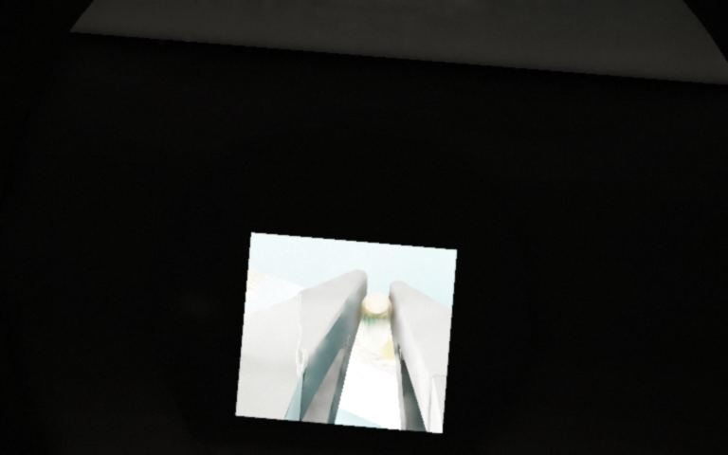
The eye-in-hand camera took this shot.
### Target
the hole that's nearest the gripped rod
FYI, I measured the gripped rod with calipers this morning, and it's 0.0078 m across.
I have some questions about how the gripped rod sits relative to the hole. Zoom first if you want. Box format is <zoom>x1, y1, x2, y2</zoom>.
<zoom>330, 280, 430, 380</zoom>
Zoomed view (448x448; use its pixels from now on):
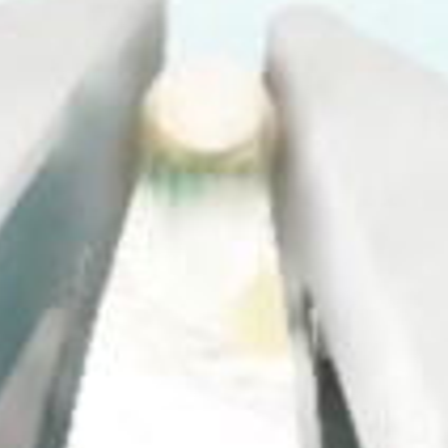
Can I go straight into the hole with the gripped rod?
Not yet. Swing the gripped rod's rear end 10 degrees left and 7 degrees farther from the camera, pivoting on its lower end. Move the gripped rod 4 mm right and 2 mm closer to the camera. Then push it straight in.
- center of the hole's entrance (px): x=276, y=299
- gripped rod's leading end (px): x=193, y=271
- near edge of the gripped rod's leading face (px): x=209, y=323
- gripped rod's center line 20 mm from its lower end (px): x=206, y=137
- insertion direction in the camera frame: [0.17, 0.57, 0.80]
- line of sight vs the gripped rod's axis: 23 degrees
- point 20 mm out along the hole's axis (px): x=228, y=148
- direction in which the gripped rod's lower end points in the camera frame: [-0.03, 0.52, 0.86]
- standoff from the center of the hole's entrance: 4 mm
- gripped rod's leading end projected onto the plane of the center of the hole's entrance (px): x=202, y=296
